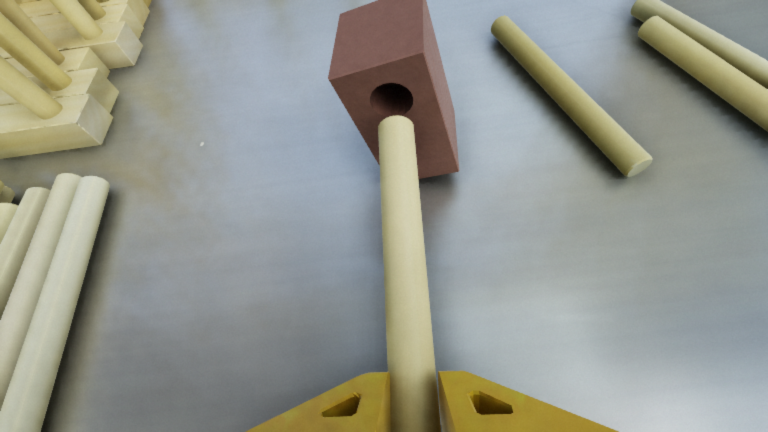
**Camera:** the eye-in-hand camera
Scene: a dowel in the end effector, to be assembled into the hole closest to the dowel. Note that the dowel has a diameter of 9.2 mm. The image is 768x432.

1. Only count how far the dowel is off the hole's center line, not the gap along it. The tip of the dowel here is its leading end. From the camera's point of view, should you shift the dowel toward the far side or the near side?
The near side

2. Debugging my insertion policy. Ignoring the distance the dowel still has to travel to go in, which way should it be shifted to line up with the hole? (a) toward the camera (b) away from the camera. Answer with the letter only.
a

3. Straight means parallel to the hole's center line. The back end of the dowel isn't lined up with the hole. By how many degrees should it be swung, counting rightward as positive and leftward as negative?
-5°

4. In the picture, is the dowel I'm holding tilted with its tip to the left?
Yes

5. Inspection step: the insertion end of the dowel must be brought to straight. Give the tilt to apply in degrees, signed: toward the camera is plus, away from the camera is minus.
-6°

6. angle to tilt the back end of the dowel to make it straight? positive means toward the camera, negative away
+6°
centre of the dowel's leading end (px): (395, 125)
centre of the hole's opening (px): (391, 100)
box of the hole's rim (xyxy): [369, 83, 413, 117]
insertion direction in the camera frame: [0.04, -0.86, 0.51]
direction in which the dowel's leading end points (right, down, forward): [-0.04, -0.91, 0.41]
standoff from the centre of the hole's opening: 8.4 mm
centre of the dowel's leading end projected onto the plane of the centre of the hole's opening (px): (396, 103)
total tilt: 8°
